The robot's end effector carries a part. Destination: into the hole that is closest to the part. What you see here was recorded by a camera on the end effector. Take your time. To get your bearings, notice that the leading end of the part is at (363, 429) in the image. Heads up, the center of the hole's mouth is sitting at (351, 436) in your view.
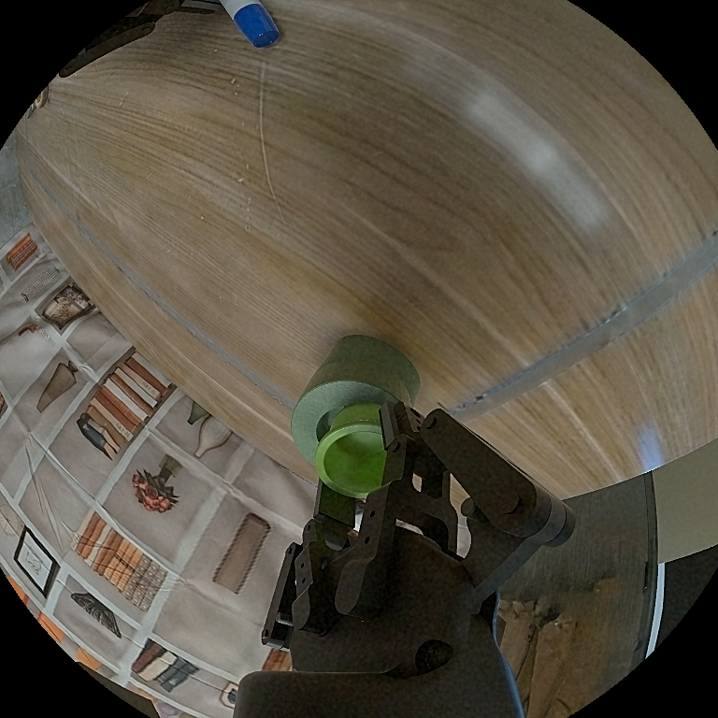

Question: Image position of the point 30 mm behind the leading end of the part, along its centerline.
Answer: (363, 459)

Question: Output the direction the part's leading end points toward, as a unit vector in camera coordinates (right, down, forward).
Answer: [0.01, -0.32, 0.95]

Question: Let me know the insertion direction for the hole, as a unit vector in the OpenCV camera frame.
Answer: [0.09, -0.37, 0.92]

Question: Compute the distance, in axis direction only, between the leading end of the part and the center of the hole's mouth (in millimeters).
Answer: 4.8 mm

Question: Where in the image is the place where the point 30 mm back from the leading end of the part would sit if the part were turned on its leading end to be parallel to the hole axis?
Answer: (359, 462)

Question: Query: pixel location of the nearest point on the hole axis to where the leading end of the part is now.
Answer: (350, 440)

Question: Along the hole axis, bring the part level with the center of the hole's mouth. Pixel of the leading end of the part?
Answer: (364, 425)

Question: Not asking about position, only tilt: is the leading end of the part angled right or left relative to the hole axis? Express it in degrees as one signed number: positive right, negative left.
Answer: -4.1

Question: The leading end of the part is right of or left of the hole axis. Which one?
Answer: right

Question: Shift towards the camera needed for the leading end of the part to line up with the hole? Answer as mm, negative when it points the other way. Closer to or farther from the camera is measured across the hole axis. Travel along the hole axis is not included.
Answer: -10.6

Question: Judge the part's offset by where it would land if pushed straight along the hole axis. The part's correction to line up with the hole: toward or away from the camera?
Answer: Away

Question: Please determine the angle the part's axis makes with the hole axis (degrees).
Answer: 5.8°
